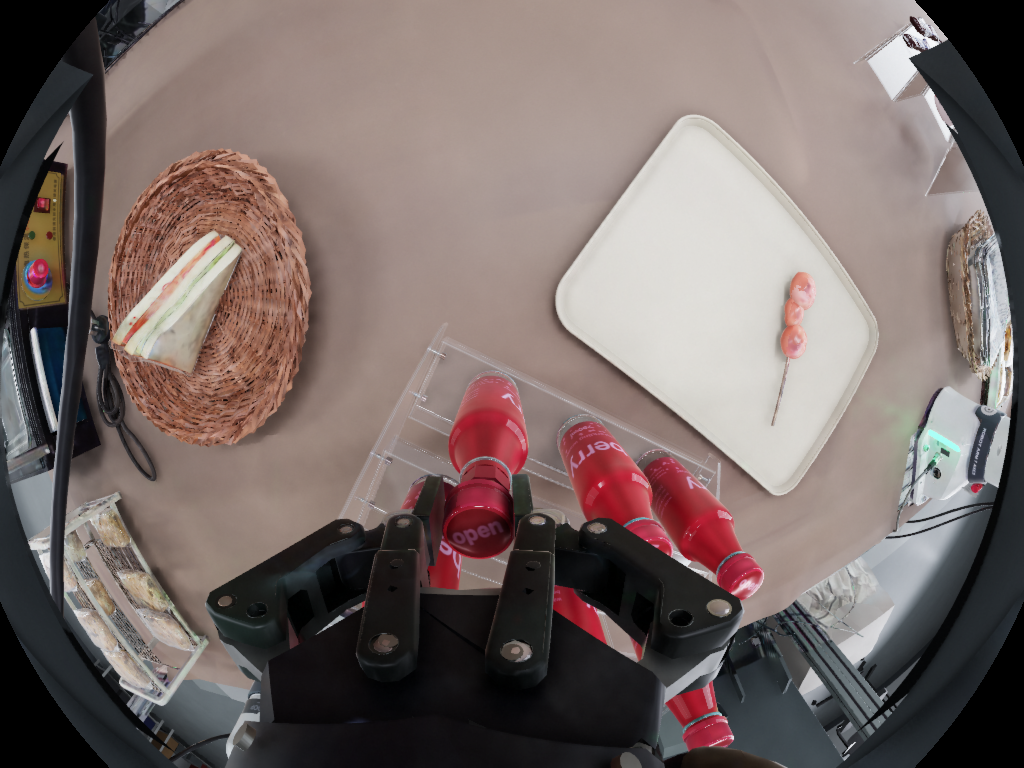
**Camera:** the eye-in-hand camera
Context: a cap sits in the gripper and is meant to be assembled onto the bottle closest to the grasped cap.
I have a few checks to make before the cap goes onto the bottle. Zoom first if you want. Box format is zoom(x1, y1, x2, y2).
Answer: zoom(430, 430, 540, 540)
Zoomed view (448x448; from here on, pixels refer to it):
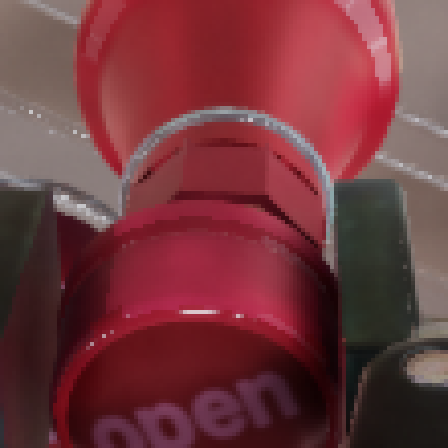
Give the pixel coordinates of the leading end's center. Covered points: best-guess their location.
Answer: [202, 320]
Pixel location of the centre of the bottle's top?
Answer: [220, 281]
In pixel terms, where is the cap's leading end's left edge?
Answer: [60, 307]
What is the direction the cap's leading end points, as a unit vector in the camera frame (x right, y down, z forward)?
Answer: [-0.04, -0.28, 0.96]
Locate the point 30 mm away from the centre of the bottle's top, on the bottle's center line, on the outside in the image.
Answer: [208, 435]
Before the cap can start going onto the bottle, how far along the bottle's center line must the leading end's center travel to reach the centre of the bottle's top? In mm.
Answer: 13.4 mm
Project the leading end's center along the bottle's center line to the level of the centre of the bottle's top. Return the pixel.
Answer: [208, 258]
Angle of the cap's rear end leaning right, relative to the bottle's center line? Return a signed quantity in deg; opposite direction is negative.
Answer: 1
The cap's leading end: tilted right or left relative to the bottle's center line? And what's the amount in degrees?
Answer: left, 1°
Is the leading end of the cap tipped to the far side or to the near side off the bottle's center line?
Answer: near side
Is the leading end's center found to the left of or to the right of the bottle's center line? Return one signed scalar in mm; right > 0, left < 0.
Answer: -1.6
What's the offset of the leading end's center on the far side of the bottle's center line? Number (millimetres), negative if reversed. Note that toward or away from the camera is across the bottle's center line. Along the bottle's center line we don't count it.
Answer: -2.8
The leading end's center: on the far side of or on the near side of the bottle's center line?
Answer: near side
